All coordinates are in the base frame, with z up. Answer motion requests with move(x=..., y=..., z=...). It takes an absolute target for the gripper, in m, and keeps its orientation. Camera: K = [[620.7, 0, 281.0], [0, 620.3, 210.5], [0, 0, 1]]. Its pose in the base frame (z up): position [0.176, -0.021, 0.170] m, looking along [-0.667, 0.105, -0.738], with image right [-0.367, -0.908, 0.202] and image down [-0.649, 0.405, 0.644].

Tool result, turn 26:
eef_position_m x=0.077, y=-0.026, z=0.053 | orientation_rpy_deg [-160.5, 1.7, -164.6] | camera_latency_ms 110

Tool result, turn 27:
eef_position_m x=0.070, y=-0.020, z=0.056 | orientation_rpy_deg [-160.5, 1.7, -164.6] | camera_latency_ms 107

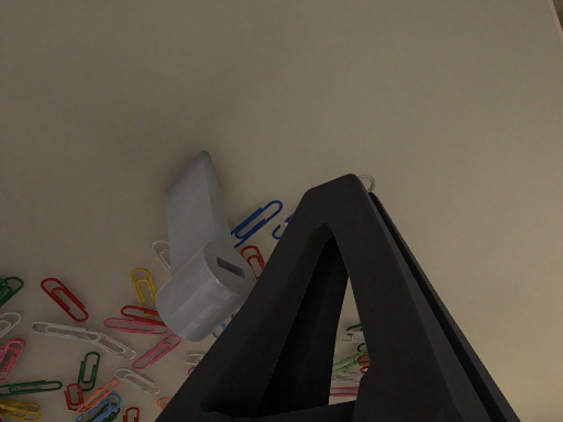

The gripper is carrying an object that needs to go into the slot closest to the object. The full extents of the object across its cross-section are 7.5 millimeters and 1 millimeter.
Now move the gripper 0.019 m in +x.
move(x=0.089, y=-0.020, z=0.056)
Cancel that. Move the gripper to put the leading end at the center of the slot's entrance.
move(x=0.065, y=-0.003, z=0.056)
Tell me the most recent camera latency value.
107 ms
